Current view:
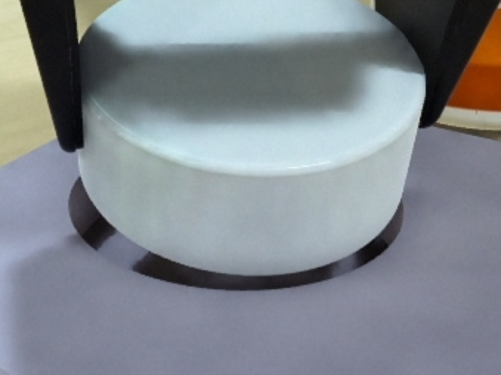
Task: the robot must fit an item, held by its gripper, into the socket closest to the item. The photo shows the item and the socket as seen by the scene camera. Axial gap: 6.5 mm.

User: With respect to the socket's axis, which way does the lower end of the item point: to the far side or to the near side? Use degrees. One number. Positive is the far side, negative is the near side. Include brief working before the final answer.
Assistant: If it were straight, the item would be seen about 64° from end-on
It's seen about 49° from end-on
Its top leans 64 - 49 = 15° to the near side, so its lower end points to the far side
Answer: 15
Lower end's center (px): (235, 154)
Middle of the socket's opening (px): (229, 194)
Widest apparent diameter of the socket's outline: 335 px
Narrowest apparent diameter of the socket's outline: 162 px
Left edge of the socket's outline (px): (70, 191)
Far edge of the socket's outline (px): (230, 128)
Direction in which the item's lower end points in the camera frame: [0.05, 0.80, 0.59]
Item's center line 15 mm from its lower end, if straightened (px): (235, 53)
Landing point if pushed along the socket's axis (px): (235, 195)
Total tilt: 15 degrees
